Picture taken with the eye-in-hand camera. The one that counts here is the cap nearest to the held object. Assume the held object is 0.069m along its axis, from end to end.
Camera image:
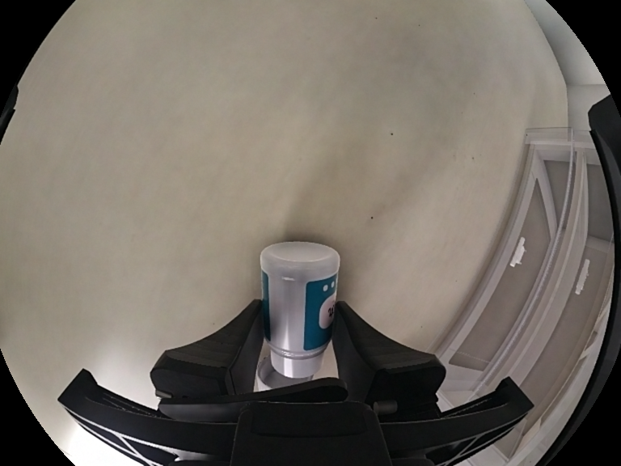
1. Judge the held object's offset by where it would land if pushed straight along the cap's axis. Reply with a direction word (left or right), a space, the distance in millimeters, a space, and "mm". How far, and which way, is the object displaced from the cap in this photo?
right 7.1 mm
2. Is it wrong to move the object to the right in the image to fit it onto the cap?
Yes
